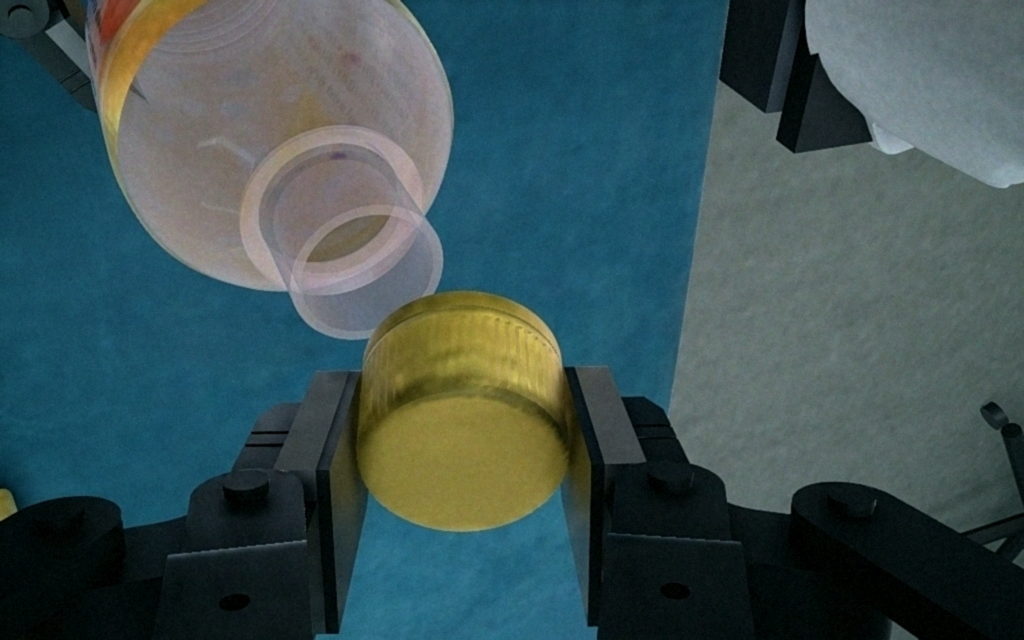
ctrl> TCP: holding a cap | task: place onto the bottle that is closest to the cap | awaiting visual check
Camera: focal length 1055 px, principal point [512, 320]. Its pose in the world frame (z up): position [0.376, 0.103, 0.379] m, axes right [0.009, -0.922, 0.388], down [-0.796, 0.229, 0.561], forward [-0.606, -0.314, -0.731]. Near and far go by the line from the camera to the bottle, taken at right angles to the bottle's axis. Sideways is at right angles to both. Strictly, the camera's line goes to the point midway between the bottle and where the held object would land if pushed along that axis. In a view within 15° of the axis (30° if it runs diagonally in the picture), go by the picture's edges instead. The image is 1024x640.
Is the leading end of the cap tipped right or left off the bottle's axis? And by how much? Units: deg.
19 deg right
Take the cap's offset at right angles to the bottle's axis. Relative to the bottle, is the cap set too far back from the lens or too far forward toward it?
Too far back from the lens, 11.0 mm.
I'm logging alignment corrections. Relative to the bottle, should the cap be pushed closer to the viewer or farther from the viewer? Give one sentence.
It should be pushed closer to the viewer.
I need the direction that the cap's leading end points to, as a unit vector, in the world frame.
[0.02, -0.35, -0.94]
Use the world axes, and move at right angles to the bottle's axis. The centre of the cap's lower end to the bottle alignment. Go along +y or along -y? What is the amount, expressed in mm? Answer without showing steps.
8.9 mm +y
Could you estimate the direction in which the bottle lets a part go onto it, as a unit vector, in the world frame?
[0.00, 0.00, -1.00]
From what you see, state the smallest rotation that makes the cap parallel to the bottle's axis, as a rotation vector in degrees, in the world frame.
[20, 1, 0]
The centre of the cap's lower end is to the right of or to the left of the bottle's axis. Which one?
right
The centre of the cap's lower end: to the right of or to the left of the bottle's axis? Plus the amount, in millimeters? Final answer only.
5.3 mm right
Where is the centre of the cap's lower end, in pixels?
[462, 370]
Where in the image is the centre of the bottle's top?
[369, 275]
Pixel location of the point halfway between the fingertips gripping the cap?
[463, 445]
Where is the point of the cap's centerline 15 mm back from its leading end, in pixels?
[463, 439]
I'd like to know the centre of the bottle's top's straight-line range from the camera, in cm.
16.9 cm
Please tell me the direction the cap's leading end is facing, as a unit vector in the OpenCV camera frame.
[-0.04, -0.62, 0.78]
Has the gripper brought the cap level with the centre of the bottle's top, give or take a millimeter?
no
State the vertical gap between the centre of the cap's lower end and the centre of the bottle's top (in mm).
18.2
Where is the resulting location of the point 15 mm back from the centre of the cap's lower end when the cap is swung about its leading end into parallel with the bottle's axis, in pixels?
[499, 432]
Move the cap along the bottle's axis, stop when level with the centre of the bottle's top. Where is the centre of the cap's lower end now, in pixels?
[424, 305]
